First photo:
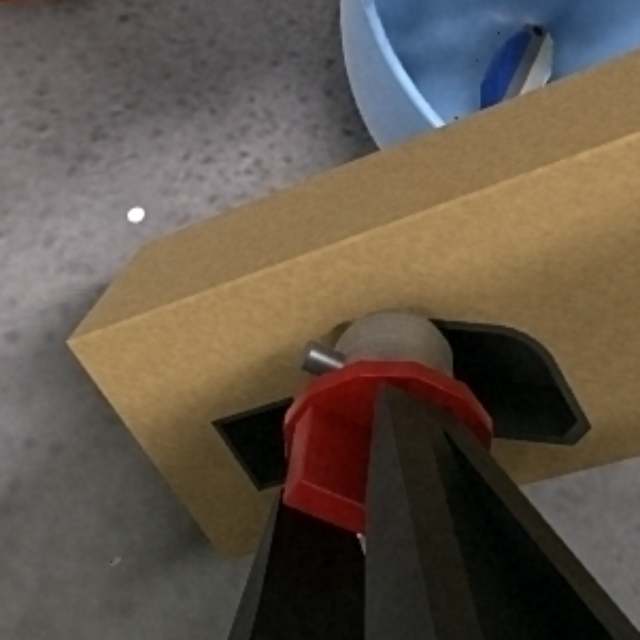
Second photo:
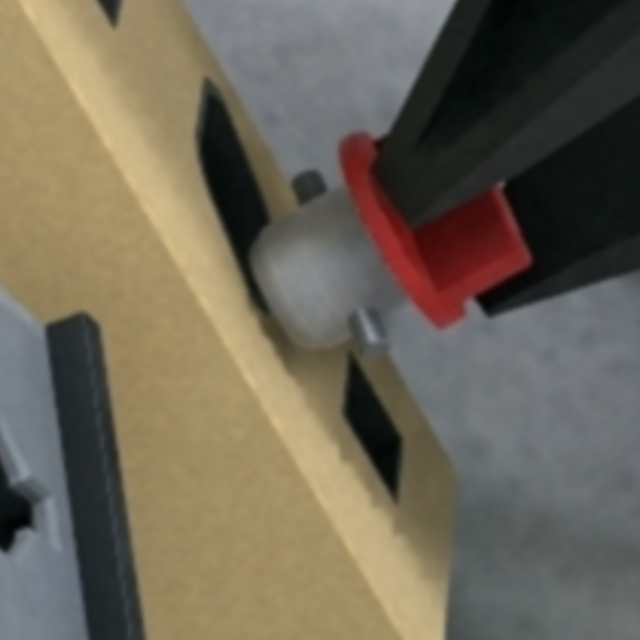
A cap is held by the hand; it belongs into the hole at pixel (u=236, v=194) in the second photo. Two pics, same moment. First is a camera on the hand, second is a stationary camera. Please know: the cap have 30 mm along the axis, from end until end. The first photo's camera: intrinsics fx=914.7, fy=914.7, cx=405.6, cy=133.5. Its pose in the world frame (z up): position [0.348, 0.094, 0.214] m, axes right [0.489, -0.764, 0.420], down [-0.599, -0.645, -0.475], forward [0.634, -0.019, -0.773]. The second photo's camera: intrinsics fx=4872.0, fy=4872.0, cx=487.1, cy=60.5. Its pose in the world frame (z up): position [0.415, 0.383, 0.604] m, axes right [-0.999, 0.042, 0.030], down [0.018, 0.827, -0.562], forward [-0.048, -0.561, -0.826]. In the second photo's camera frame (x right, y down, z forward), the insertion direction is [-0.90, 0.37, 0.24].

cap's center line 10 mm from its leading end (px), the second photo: (347, 259)
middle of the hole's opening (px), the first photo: (488, 382)
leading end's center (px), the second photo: (276, 298)
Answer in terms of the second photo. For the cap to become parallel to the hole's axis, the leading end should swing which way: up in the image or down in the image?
up
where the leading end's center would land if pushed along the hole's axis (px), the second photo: (263, 304)
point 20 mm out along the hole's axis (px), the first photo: (477, 485)
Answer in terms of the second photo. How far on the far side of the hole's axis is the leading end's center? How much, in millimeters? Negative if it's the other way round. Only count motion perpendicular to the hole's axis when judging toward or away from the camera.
-6.6
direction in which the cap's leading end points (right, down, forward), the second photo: [-0.86, 0.48, 0.14]
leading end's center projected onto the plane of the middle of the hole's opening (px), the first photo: (396, 337)
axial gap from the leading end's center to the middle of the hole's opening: 1.9 mm
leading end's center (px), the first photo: (394, 345)
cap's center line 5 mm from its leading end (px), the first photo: (392, 370)
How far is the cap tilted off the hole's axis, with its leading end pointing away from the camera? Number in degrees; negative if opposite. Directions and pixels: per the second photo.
-6
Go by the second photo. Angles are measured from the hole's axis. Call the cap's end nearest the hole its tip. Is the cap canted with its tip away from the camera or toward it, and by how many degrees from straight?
Tip toward the camera, 6°
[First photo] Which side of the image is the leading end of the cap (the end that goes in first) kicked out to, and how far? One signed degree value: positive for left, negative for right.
7°
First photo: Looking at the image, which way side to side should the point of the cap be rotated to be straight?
Right
